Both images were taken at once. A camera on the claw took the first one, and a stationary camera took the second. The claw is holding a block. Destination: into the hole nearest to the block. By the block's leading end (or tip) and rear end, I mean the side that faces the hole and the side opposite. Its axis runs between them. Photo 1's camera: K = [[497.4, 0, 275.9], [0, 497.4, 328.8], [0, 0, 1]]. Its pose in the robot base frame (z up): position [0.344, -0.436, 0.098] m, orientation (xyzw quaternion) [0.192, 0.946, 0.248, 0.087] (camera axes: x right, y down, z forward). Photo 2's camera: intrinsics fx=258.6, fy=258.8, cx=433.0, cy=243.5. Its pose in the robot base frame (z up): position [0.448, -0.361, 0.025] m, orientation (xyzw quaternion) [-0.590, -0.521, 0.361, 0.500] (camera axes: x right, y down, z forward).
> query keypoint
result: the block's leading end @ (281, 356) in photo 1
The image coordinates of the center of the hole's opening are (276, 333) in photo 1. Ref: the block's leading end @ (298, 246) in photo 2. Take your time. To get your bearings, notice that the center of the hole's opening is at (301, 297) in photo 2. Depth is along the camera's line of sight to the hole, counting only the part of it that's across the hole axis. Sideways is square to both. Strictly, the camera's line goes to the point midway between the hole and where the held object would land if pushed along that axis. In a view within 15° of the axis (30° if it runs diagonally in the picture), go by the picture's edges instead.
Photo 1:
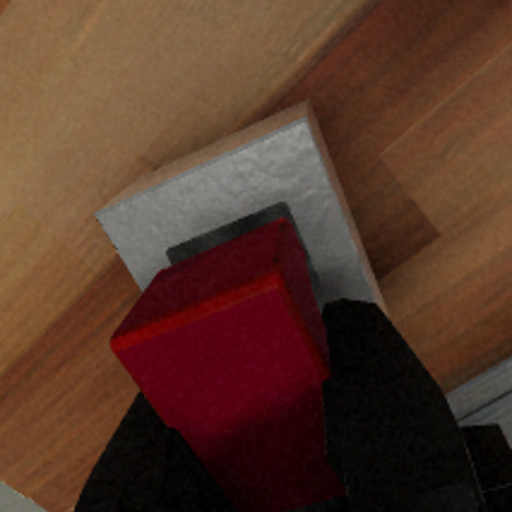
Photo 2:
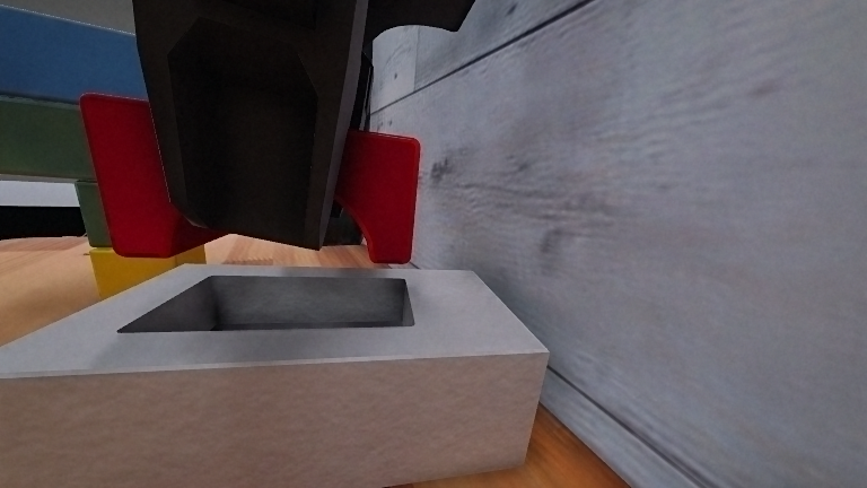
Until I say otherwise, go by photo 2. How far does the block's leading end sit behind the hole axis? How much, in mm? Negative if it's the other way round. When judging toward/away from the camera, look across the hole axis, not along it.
3.2
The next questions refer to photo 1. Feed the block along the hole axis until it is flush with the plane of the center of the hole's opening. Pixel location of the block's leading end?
(284, 325)
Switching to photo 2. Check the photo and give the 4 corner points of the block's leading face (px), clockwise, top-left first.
(111, 259), (205, 229), (400, 238), (411, 266)
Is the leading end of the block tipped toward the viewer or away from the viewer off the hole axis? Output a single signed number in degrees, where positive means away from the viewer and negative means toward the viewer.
0
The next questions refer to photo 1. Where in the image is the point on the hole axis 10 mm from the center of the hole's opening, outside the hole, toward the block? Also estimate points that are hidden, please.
(273, 354)
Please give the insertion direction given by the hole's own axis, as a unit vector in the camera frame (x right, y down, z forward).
[0.07, -0.50, 0.86]
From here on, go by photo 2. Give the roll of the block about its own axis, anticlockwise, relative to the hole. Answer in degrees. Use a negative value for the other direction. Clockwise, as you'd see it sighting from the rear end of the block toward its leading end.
1
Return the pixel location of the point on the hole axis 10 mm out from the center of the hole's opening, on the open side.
(300, 263)
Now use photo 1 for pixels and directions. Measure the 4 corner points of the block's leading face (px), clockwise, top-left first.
(157, 269), (287, 212), (387, 429), (276, 462)
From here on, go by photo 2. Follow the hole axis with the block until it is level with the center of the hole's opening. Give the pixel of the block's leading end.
(299, 293)
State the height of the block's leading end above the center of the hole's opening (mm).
14.1 mm
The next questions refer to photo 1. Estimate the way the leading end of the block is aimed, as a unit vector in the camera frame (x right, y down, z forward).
[0.06, -0.50, 0.86]
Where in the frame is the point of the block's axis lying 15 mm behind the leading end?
(277, 397)
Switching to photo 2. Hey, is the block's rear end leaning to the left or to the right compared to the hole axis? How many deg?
0 degrees
